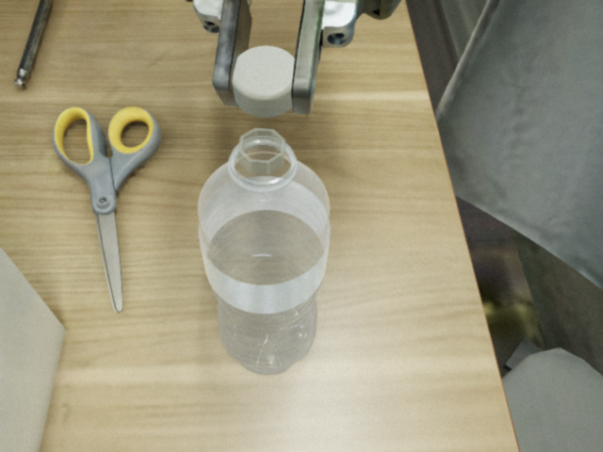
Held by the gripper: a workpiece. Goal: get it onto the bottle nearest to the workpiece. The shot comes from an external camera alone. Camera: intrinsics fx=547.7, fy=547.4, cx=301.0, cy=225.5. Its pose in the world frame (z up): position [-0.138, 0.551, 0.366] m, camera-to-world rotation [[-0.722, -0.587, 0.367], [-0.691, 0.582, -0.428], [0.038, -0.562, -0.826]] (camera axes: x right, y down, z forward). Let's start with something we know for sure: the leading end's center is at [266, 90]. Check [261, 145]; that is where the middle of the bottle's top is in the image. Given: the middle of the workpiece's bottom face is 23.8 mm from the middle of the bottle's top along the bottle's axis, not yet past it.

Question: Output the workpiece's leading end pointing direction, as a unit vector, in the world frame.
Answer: [0.06, -0.14, -0.99]
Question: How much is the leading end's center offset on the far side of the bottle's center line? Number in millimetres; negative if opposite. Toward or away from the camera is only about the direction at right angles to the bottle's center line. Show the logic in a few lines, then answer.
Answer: Leading end at [266, 90], bottle at [261, 145]
Gap along the axis ≈ 23.8 mm
Pushed straight on, it lands at [267, 134]
Its miss has a component of 10.6 px further from the camera
Scale that way ≈ 1.78 px/mm
Offset = 10.6 / 1.78 = 6.0 mm
=> +6.0
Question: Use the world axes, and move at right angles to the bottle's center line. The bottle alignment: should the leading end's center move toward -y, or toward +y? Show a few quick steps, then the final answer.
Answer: Move to the right ≈ -2.4 mm, along [-0.68, -0.73, 0.00]
Move further from the camera ≈ -5.9 mm, along [0.73, -0.68, 0.00]
y: -2.4 × -0.73 + -5.9 × -0.68 = 5.8 mm
=> +y
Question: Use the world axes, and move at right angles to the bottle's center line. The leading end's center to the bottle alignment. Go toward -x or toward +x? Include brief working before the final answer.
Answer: Move to the right ≈ -2.4 mm, along [-0.68, -0.73, 0.00]
Move further from the camera ≈ -5.9 mm, along [0.73, -0.68, 0.00]
x: -2.4 × -0.68 + -5.9 × 0.73 = -2.7 mm
=> -x
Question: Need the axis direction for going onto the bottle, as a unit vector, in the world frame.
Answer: [0.00, 0.00, -1.00]
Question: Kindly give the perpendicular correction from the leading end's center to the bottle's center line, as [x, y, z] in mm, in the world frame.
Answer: [-2.7, 5.8, 0.0]
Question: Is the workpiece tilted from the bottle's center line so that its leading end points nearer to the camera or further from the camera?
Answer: Further
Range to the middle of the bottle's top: 22.8 cm
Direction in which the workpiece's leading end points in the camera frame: [0.02, 0.43, 0.90]
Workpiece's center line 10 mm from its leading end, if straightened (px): [266, 69]
